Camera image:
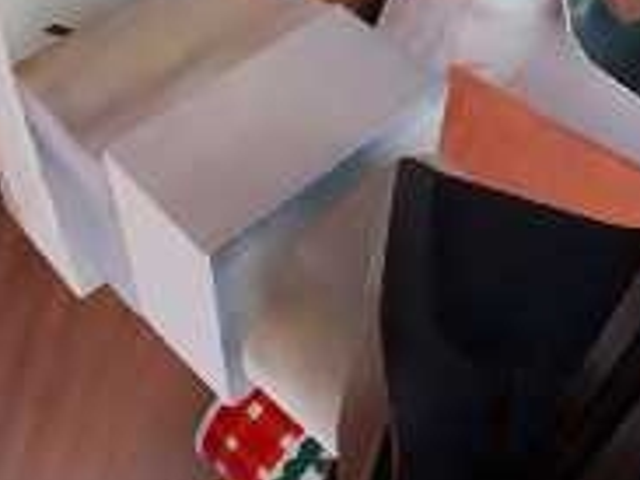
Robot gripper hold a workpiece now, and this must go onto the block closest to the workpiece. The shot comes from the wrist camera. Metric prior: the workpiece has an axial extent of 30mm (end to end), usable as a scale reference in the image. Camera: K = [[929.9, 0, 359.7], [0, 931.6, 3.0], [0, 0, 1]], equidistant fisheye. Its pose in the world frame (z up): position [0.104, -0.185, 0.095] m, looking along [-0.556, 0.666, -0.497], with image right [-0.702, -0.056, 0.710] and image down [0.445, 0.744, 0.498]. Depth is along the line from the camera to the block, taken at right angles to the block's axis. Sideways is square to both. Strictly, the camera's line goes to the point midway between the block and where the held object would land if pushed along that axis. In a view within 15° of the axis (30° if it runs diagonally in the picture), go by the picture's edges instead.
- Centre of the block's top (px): (335, 258)
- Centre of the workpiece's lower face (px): (349, 271)
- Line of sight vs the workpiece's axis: 70.5°
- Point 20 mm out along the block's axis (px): (488, 388)
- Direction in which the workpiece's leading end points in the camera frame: [-0.72, -0.49, 0.49]
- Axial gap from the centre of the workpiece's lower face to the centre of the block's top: 1 mm
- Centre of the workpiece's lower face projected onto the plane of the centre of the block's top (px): (341, 264)
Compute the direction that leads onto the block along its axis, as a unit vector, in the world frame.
[0.00, 0.00, -1.00]
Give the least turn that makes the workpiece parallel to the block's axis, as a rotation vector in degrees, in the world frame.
[0, 1, 0]
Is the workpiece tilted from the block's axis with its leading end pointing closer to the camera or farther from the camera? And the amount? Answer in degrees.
Closer, 0.6°
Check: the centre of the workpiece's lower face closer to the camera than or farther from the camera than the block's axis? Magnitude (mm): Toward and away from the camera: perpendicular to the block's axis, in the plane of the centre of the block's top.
Farther, 2 mm
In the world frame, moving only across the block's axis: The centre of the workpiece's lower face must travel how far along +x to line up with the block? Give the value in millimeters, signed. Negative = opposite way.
1
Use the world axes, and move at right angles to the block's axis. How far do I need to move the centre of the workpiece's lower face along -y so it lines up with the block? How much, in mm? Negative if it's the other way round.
2
